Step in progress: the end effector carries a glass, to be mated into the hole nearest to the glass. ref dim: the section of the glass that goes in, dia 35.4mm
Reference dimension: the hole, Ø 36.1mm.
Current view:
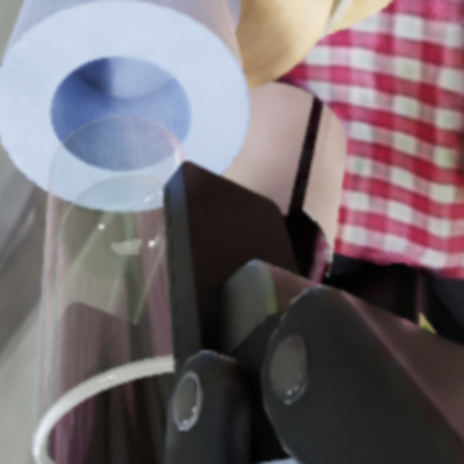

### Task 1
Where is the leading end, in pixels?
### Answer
(116, 162)
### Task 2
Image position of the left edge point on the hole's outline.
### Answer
(50, 112)
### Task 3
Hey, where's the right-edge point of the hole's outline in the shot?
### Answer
(191, 120)
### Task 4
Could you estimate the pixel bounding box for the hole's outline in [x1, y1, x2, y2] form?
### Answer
[50, 56, 191, 171]
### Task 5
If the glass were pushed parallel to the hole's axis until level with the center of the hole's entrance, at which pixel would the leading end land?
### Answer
(119, 108)
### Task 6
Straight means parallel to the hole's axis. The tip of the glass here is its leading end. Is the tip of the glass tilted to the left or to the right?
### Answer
The tip is tilted to the left.
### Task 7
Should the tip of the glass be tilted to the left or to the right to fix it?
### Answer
The tip should be tilted to the right.
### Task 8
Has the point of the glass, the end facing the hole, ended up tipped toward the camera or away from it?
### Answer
Toward the camera
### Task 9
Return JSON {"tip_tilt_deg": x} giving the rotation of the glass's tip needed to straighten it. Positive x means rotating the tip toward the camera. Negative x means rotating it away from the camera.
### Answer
{"tip_tilt_deg": -4.9}
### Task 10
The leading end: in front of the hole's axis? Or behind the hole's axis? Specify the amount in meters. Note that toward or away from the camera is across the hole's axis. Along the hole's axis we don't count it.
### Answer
0.0026 m in front
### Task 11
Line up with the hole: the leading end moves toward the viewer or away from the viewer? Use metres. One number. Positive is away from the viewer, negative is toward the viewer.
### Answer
+0.0026
